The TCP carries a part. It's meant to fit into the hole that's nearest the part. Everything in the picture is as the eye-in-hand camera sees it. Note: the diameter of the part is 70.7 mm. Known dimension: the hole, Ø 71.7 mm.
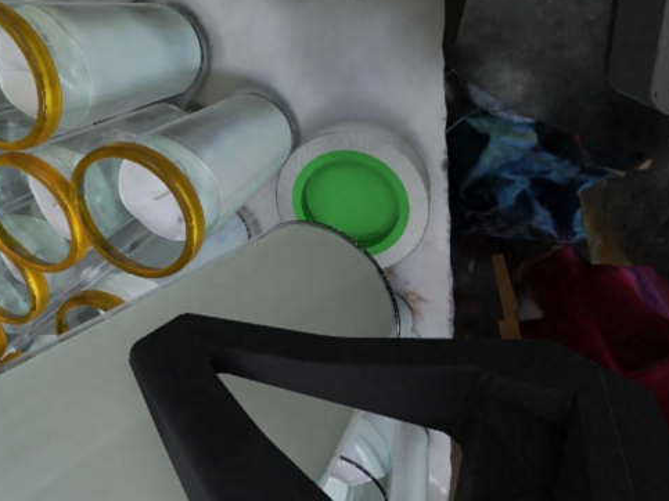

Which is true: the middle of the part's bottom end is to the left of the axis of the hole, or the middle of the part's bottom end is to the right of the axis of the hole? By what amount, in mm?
4.1 mm right
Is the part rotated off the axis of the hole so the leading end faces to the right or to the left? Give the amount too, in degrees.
15 deg right
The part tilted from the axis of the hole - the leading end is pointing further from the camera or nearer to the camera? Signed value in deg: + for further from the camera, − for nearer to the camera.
6
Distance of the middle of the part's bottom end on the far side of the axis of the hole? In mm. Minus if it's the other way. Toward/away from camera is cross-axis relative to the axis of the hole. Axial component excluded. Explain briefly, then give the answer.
Leading end at (314, 305), hole at (348, 206)
Gap along the axis ≈ 130.8 mm
Pushed straight in, it lands at (366, 179)
Its miss has a component of 31.7 px nearer to the camera
Scale that way ≈ 1.26 px/mm
Offset = 31.7 / 1.26 = 25.2 mm
Final answer: -25.2
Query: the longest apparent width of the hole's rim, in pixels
100
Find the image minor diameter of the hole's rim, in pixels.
87
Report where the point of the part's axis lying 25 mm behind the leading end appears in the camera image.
(279, 338)
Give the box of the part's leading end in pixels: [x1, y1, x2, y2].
[243, 219, 400, 389]
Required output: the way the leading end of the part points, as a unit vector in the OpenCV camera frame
[0.48, -0.16, 0.86]
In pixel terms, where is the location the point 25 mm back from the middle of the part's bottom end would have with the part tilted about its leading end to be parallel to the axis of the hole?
(293, 353)
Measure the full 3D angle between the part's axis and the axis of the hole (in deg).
16
